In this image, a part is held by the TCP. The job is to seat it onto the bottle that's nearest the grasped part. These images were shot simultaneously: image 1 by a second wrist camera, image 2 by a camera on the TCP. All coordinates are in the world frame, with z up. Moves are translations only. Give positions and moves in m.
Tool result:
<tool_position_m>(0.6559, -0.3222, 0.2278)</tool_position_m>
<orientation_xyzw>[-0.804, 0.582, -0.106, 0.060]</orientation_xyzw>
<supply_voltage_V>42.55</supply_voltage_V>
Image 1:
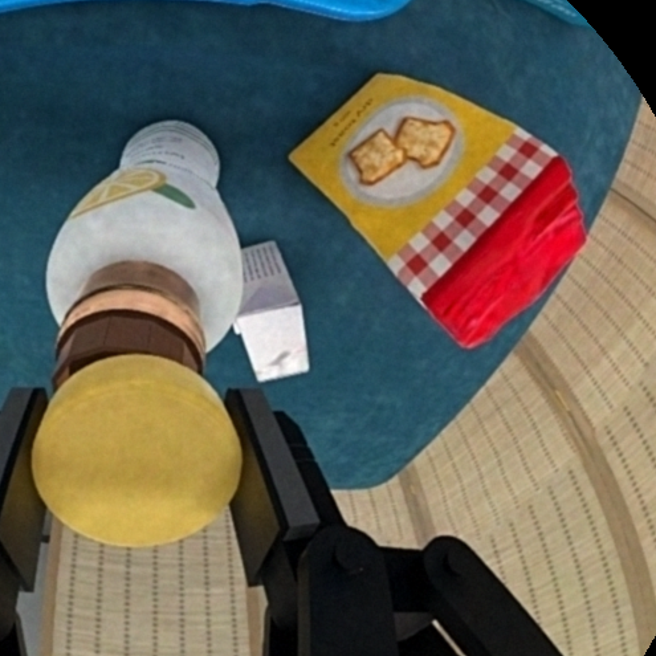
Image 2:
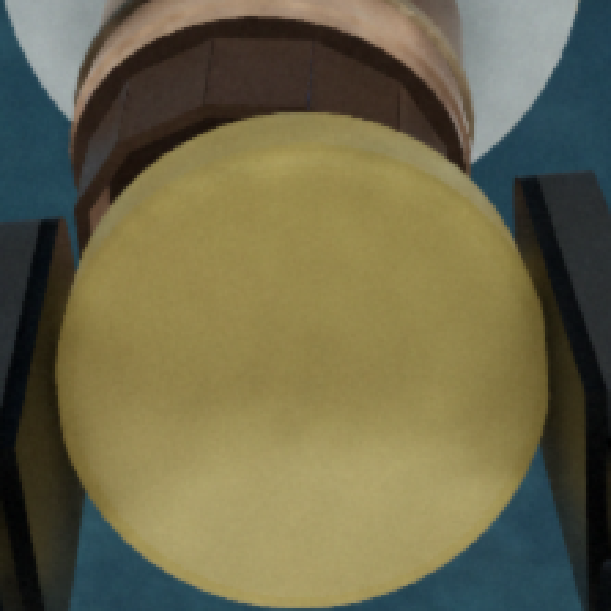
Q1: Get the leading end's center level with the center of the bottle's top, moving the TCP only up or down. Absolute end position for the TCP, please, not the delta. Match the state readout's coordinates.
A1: (0.6559, -0.3222, 0.2173)
